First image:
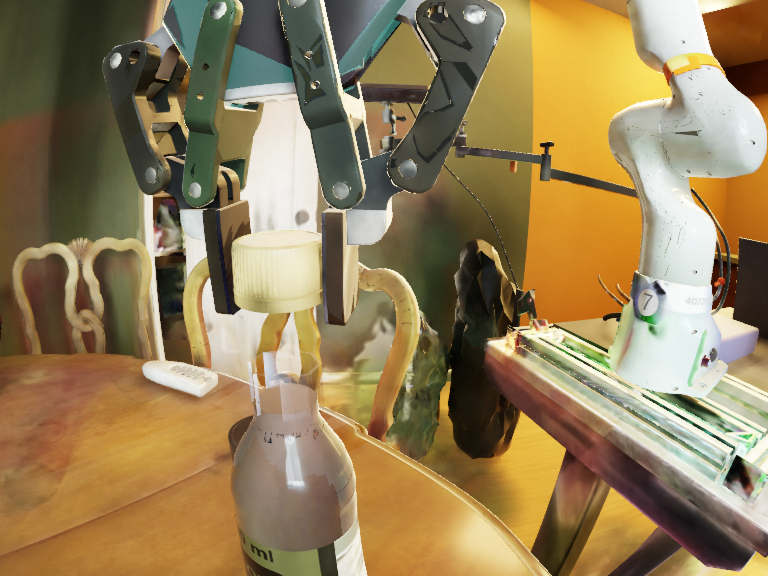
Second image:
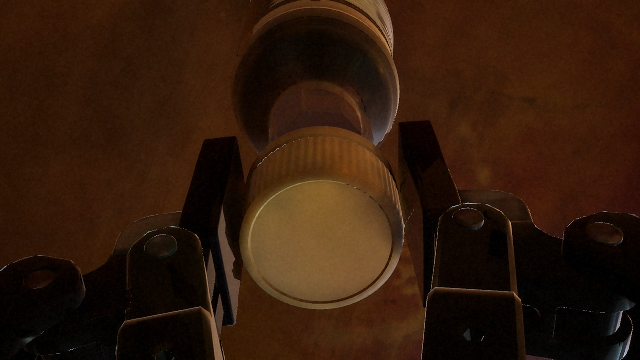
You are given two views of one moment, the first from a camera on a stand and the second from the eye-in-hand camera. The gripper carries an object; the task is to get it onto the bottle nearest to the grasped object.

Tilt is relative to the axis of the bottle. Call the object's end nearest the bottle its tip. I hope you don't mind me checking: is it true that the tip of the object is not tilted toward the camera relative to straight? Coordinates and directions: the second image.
No
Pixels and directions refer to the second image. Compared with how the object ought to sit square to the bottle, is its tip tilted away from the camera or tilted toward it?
Toward it
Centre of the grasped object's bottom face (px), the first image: [281, 295]
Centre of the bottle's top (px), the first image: [284, 362]
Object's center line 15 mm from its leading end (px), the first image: [279, 253]
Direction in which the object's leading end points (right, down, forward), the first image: [-0.02, 0.95, 0.32]
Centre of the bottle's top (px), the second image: [319, 156]
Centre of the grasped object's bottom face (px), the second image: [320, 196]
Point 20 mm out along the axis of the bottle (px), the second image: [320, 186]
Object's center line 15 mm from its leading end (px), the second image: [322, 233]
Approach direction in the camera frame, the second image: [-0.01, -0.37, 0.93]
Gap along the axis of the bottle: 25.4 mm
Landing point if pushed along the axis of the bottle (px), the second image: [319, 156]
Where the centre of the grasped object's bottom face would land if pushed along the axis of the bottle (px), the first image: [284, 362]
